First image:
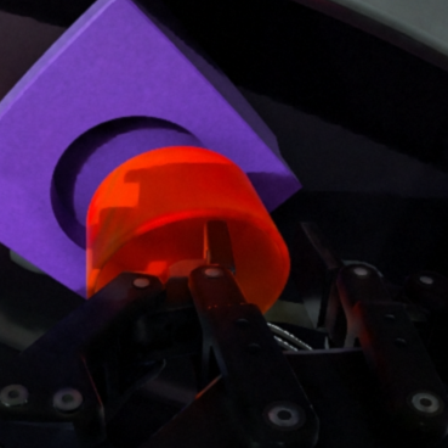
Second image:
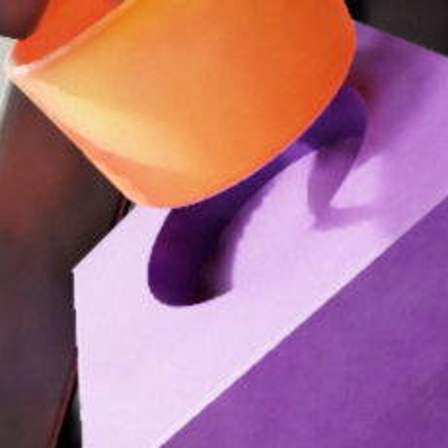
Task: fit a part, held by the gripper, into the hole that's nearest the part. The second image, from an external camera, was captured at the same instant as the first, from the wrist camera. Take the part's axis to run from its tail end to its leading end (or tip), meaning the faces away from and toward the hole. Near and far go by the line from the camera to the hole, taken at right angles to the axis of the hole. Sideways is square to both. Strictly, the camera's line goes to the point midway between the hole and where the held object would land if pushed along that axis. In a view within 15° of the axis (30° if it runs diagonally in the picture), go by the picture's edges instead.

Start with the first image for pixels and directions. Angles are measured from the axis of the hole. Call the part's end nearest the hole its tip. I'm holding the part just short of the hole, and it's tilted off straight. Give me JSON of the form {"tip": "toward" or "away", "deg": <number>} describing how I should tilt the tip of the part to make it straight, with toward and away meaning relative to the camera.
{"tip": "away", "deg": 7}
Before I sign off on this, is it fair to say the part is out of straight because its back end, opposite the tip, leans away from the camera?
Yes
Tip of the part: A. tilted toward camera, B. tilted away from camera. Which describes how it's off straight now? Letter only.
A
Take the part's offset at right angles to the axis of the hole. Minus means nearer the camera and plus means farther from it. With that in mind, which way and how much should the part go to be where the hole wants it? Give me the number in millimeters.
-3.4 mm
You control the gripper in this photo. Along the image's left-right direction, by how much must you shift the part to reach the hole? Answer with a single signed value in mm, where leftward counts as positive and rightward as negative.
+10.9 mm
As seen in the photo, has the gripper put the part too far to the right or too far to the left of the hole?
It has put it too far to the right.
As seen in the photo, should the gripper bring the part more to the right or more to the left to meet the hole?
It should bring it more to the left.
